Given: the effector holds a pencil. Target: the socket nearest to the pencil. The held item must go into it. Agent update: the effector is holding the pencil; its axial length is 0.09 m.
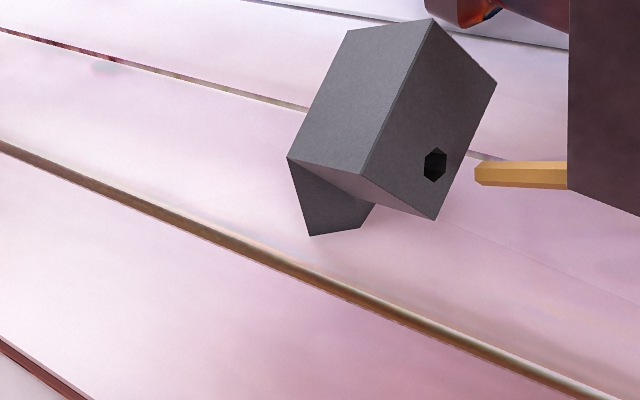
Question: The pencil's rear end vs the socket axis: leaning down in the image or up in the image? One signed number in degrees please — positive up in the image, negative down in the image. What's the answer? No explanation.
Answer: 6

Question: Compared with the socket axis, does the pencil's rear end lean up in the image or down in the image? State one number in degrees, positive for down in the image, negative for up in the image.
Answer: -6

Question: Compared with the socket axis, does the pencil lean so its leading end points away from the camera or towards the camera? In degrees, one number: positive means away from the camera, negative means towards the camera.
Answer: 6

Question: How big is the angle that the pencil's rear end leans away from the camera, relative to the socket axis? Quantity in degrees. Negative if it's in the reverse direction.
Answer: -6

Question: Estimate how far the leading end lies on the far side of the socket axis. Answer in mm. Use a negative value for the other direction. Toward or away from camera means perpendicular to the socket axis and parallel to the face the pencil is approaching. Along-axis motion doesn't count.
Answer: 6

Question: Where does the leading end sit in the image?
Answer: (482, 173)

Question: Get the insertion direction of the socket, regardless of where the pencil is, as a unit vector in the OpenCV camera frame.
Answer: [-0.54, -0.18, 0.82]

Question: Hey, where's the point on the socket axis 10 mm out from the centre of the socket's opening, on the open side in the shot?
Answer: (463, 170)

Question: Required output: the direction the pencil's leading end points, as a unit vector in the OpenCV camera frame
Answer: [-0.47, -0.06, 0.88]

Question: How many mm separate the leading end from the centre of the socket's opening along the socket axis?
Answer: 11 mm

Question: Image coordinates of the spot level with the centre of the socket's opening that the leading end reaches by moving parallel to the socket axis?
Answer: (449, 167)

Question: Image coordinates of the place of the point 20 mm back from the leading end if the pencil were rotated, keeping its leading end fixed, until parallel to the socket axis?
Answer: (551, 185)

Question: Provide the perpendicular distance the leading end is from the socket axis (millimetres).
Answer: 6 mm
